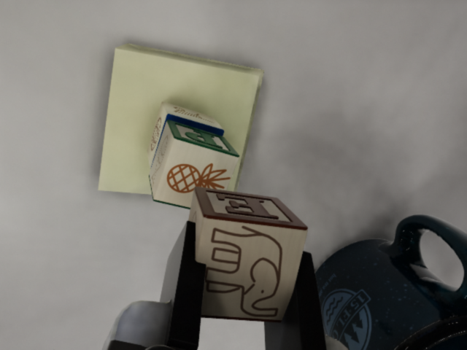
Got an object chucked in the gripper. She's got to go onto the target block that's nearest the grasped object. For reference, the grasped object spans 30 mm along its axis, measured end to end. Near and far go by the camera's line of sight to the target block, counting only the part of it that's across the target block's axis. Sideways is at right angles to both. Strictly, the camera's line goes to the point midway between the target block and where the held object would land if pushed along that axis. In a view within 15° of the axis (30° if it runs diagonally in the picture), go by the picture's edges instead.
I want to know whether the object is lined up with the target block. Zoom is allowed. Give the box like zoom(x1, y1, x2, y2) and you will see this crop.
zoom(70, 70, 350, 350)
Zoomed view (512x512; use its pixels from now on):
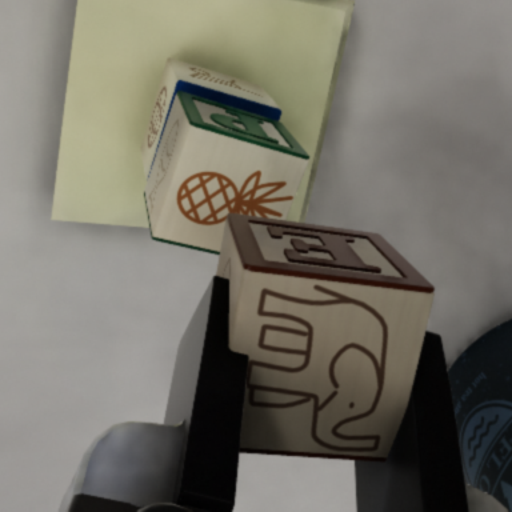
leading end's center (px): x=290, y=297
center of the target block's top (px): x=231, y=198
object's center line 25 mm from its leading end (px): x=318, y=356
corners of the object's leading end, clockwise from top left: x=226, y=211, x=379, y=233, x=348, y=375, x=200, y=361
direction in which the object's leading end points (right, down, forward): [-0.18, -0.23, 0.96]
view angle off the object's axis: 24°
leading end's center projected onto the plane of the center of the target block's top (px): x=251, y=217
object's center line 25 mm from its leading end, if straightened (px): x=329, y=377
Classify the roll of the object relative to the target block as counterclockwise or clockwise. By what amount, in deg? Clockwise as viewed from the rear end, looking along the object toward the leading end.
counterclockwise, 9°
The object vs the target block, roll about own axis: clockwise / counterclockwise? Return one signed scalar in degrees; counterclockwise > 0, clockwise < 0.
9
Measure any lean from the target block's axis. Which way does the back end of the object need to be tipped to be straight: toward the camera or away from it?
The back end needs to be tipped away from the camera.
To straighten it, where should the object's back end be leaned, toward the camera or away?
It should be leaned away from the camera.
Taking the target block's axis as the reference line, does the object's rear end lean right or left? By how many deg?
left, 1°
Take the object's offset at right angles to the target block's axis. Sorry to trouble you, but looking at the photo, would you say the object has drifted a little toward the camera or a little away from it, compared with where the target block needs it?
away
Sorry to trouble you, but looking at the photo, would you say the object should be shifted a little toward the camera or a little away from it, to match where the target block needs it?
toward
